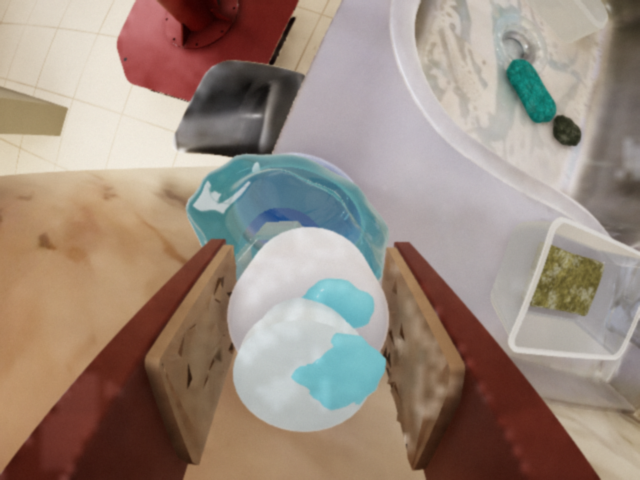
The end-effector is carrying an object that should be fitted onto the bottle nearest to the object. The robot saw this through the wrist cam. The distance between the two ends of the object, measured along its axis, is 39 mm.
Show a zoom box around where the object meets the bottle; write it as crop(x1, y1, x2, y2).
crop(170, 160, 430, 420)
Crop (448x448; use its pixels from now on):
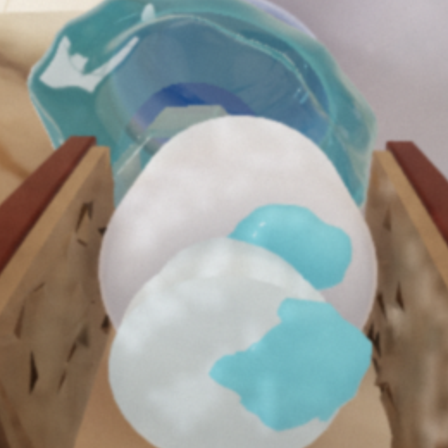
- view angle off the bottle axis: 21 deg
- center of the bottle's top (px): (182,204)
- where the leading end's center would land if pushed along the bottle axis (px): (241,207)
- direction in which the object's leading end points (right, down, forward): [-0.02, -0.18, 0.98]
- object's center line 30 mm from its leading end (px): (235,330)
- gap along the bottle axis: 7 mm

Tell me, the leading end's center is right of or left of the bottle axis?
right
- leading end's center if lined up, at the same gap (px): (176,220)
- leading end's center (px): (240,224)

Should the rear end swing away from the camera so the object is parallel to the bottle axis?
yes

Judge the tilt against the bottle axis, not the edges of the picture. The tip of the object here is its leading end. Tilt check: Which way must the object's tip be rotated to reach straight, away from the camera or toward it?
The tip must be rotated 2° toward the camera.
